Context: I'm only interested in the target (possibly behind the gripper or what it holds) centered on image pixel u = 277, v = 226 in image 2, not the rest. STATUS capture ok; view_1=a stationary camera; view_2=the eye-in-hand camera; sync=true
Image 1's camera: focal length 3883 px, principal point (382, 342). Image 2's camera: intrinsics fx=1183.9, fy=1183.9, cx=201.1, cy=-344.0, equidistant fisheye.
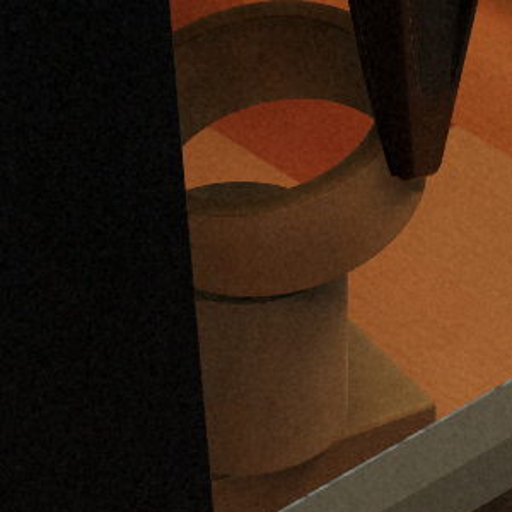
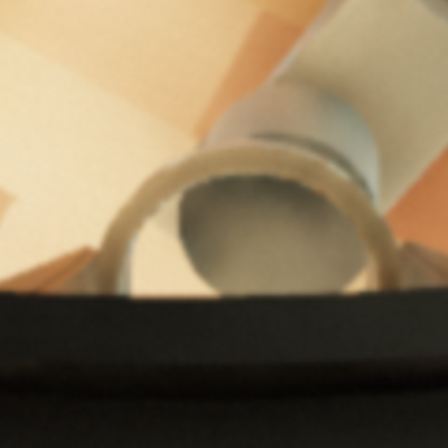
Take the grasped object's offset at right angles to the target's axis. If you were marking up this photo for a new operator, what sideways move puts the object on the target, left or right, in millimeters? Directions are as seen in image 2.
Right, 2.1 mm
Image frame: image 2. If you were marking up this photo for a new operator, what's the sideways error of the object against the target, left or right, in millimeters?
Left, 2.1 mm
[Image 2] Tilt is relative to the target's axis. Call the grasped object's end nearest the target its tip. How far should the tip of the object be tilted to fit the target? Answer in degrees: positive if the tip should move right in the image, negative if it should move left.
+3°
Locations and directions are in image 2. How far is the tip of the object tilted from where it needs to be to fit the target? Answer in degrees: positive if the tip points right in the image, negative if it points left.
-3°
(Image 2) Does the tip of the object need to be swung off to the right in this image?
Yes.
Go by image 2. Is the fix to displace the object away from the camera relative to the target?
No
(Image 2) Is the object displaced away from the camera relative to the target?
Yes
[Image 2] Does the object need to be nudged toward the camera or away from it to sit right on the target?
Toward it
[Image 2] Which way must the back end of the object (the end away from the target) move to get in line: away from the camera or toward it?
Away from the camera
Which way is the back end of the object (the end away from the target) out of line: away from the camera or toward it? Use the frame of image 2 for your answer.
Toward it
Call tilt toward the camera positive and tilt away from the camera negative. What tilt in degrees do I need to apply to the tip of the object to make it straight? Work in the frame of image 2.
+15°
